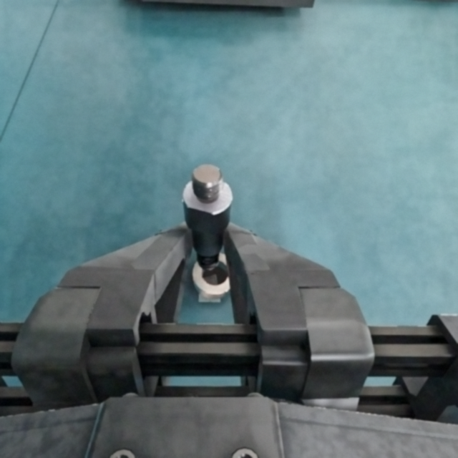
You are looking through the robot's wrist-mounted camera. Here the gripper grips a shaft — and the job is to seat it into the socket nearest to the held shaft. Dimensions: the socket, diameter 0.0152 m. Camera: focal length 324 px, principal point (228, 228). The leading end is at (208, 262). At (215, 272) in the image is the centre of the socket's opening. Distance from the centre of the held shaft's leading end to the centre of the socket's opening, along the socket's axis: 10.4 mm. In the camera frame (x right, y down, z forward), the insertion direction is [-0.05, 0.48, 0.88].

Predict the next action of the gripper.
Swing the shaft's top 6 deg closer to the camera, pivoting on its leading end. Move the shaft 3.7 mm right and 2.1 mm closer to the camera. Then guide it straight in.
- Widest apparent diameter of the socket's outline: 27 px
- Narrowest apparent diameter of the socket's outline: 25 px
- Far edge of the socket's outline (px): (215, 259)
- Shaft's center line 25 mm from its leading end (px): (208, 236)
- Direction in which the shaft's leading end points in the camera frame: [-0.05, 0.57, 0.82]
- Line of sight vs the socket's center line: 21 deg
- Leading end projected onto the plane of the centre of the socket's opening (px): (208, 269)
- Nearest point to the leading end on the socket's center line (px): (215, 265)
